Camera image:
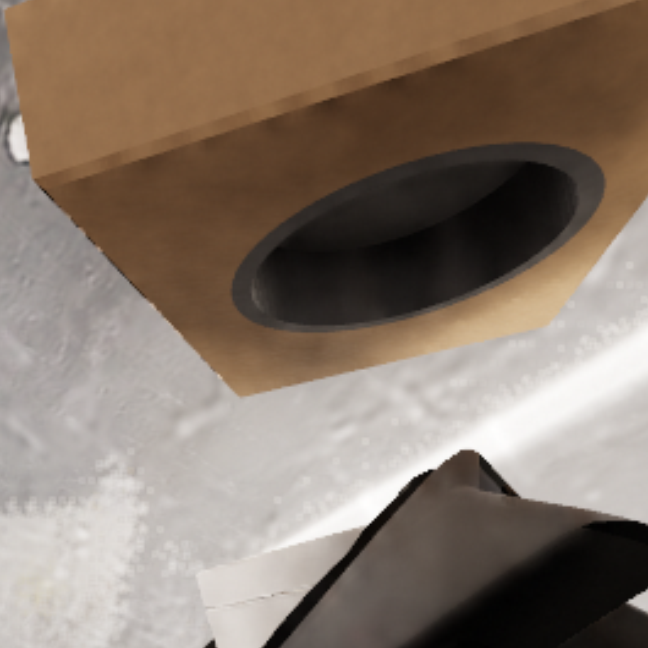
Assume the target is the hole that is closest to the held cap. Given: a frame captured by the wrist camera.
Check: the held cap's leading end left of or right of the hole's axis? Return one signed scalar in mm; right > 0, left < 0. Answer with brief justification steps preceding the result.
Leading end at (318, 539), hole at (405, 261)
Gap along the axis ≈ 27.5 mm
Pushed straight in, it lands at (278, 321)
Its miss has a component of 135.6 px left
Scale that way ≈ 8.88 px/mm
Offset = 135.6 / 8.88 = 15.3 mm
Answer: -15.3
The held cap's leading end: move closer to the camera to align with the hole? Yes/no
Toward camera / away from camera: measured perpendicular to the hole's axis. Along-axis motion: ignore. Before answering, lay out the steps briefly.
Leading end at (318, 539), hole at (405, 261)
Gap along the axis ≈ 27.5 mm
Pushed straight in, it lands at (278, 321)
Its miss has a component of 25.1 px farther from the camera
Scale that way ≈ 3.28 px/mm
Offset = 25.1 / 3.28 = 7.7 mm
Answer: yes
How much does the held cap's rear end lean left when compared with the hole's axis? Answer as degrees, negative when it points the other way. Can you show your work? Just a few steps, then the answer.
Leading end at (318, 539)
10 mm back along its center line: (341, 619)
If it were straight, that would be at (333, 621)
The difference has a component of 7.4 px right
At about 8.29 px/mm, that's 7.4 / 8.29 = 0.9 mm
Its rear end leans asin(0.9 / 10) = 5° that way, so its leading end points left
Answer: -5
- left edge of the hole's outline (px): (254, 302)
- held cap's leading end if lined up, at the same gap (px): (454, 513)
